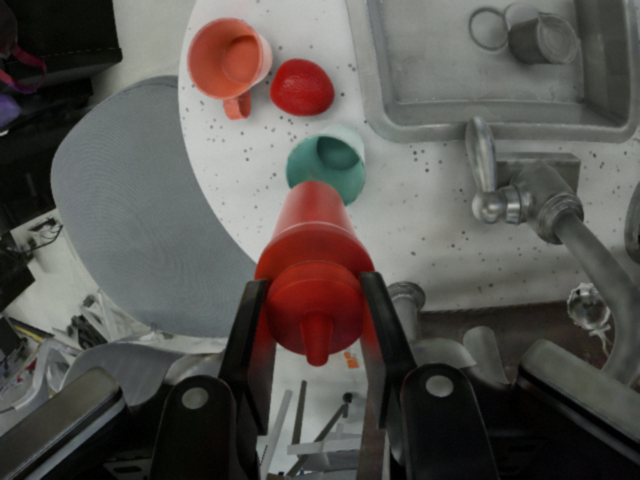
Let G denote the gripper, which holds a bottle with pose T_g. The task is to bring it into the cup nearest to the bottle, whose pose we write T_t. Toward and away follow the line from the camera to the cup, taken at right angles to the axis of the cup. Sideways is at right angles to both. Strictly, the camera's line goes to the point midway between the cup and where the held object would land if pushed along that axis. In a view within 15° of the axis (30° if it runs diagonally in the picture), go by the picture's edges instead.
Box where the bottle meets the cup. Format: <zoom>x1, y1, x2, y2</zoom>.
<zoom>150, 40, 490, 380</zoom>
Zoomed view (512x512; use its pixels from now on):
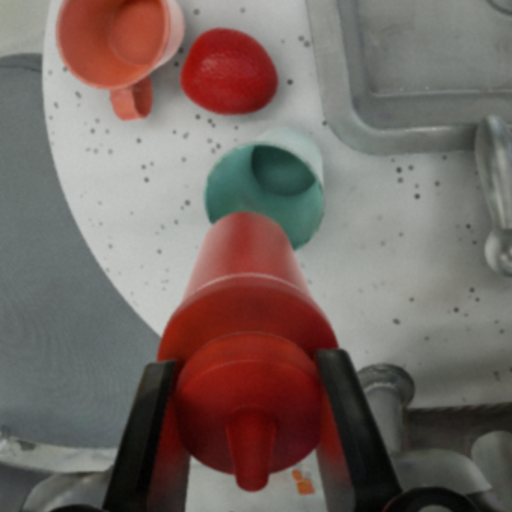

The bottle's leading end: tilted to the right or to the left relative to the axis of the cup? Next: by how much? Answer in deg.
Left, 8°

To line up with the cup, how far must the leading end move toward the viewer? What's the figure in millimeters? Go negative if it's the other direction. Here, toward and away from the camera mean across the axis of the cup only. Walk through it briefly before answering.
Leading end at (245, 254), cup at (262, 202)
Gap along the axis ≈ 29.0 mm
Pushed straight in, it lands at (261, 224)
Its miss has a component of 20.1 px away from the viewer
Scale that way ≈ 2.34 px/mm
Offset = 20.1 / 2.34 = 8.6 mm
So: 8.6

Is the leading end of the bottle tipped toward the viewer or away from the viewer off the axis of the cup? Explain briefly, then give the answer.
Leading end at (245, 254)
50 mm back along its center line: (247, 320)
If it were straight, that would be at (204, 337)
The difference has a component of 31.1 px toward the viewer
At about 3.21 px/mm, that's 31.1 / 3.21 = 9.7 mm
Its back end leans asin(9.7 / 50) = 11° that way, so its leading end points away from the viewer
So: Away

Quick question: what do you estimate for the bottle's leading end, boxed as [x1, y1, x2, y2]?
[201, 210, 290, 295]

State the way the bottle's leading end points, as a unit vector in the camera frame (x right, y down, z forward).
[-0.03, -0.41, 0.91]

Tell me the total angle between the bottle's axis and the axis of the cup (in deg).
14°
